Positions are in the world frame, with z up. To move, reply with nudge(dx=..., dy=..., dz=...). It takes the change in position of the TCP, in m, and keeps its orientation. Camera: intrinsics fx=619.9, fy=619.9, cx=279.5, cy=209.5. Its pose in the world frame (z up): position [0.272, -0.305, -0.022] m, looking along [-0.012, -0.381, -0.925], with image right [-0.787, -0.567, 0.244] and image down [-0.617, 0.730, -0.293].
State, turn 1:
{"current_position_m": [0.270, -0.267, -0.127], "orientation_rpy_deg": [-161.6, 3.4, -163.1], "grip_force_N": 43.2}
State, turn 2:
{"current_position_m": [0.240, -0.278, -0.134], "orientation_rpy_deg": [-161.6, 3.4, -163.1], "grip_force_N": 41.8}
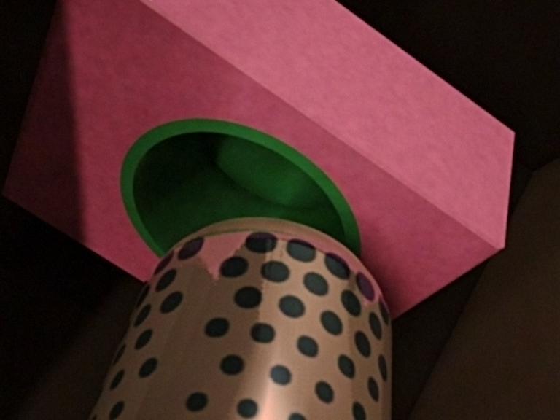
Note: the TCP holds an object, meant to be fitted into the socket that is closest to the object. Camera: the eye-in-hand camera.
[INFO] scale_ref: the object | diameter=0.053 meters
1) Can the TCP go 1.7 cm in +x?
nudge(dx=0.017, dy=0.000, dz=0.000)

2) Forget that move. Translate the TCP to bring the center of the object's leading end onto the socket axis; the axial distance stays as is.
nudge(dx=0.013, dy=0.005, dz=-0.006)

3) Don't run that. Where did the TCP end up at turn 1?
[0.270, -0.267, -0.127]
